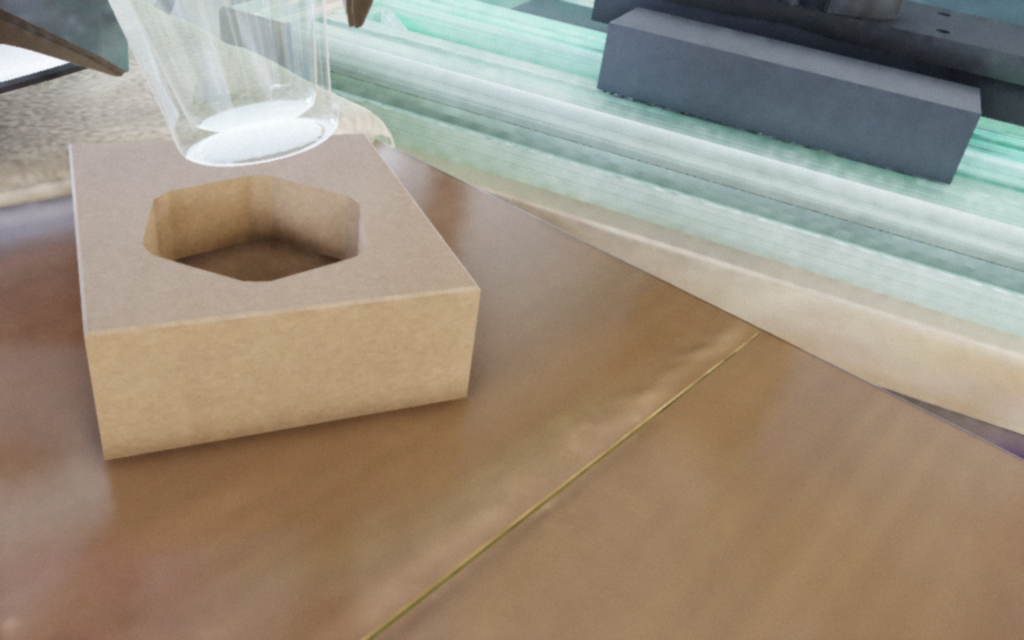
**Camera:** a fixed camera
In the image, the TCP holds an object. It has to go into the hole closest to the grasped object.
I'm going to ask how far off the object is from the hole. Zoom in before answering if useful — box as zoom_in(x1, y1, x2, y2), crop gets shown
zoom_in(120, 0, 500, 380)
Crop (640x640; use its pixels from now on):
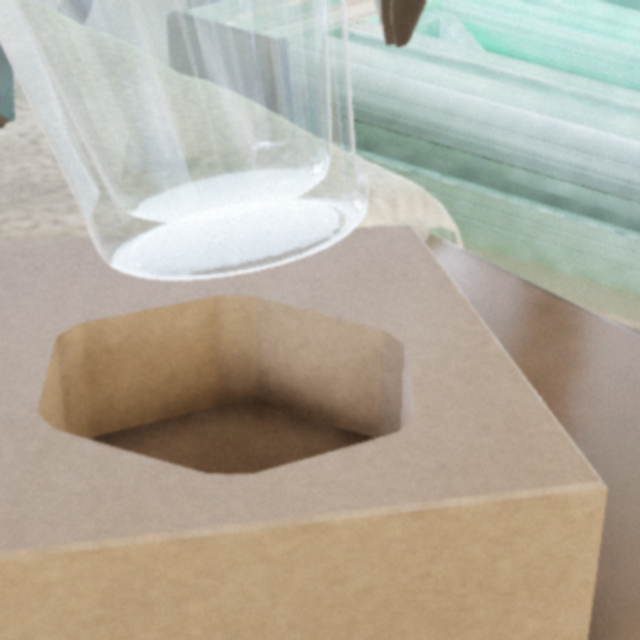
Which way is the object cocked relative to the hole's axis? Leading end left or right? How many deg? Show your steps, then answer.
Leading end at (238, 236)
20 mm back along its center line: (200, 86)
If it were straight, that would be at (235, 88)
The difference has a component of 34.7 px left
At about 8.14 px/mm, that's 34.7 / 8.14 = 4.3 mm
Its top leans asin(4.3 / 20) = 12° that way, so its leading end points right
=> right, 12°
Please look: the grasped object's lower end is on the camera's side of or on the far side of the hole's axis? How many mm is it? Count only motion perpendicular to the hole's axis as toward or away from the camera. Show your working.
Leading end at (238, 236), hole at (234, 375)
Gap along the axis ≈ 5.2 mm
Pushed straight in, it lands at (239, 271)
Its miss has a component of 103.2 px away from the camera
Scale that way ≈ 3.36 px/mm
Offset = 103.2 / 3.36 = 30.7 mm
=> far side, 30.7 mm
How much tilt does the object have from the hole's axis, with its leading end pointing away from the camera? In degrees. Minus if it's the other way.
-5
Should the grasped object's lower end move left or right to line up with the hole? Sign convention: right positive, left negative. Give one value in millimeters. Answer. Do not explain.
-1.1
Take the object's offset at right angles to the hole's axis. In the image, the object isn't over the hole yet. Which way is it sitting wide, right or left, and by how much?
Right, 1.1 mm
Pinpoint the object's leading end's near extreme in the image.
(237, 278)
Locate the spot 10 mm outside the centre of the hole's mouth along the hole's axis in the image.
(231, 299)
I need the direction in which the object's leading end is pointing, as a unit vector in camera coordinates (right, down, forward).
[0.10, 0.86, 0.51]
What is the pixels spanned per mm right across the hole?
8.6
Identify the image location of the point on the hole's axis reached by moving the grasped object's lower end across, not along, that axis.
(233, 336)
